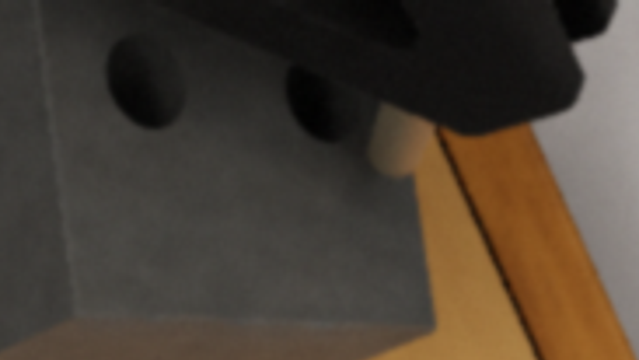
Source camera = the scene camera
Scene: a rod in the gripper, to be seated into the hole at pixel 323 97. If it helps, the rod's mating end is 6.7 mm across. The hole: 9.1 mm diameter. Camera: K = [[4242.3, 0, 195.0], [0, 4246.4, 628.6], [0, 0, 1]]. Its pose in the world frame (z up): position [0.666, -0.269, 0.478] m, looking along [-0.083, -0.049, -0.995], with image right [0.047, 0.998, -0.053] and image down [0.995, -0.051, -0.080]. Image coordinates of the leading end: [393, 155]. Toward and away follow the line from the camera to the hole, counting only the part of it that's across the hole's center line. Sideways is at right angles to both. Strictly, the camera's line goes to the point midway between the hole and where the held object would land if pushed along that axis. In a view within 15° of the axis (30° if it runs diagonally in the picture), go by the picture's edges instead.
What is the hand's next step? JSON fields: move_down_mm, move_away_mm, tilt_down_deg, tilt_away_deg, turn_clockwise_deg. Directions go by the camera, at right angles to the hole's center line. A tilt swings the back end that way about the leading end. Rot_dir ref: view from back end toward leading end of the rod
{"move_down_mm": -7.9, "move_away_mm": -1.7, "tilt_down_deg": 24, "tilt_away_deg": 18, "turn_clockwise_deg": 0}

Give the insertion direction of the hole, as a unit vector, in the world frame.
[0.11, -0.65, -0.75]

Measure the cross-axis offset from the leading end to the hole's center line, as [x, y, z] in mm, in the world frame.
[-6.5, -4.1, 2.5]

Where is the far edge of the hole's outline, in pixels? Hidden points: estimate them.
[354, 82]

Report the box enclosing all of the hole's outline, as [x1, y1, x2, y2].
[285, 52, 360, 142]

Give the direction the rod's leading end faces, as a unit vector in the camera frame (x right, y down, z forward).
[-0.16, 0.43, 0.89]

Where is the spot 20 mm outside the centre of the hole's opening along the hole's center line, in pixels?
[458, 31]

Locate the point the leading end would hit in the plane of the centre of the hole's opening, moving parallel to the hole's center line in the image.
[369, 166]
